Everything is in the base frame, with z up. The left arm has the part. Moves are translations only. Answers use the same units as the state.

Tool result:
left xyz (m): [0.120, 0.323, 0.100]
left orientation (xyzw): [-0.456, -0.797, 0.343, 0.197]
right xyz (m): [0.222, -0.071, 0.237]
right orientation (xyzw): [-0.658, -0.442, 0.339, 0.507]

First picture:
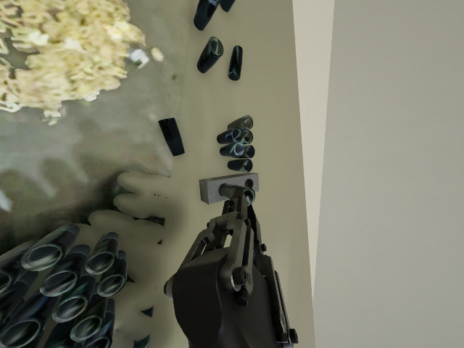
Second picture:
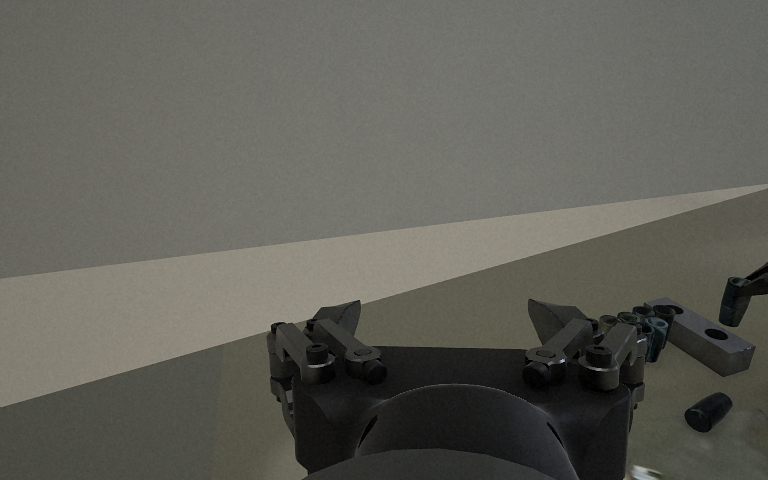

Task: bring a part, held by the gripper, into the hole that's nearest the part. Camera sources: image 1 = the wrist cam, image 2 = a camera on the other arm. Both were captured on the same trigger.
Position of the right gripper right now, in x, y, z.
[0.222, -0.071, 0.237]

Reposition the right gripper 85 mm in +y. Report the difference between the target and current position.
[0.000, 0.085, 0.000]
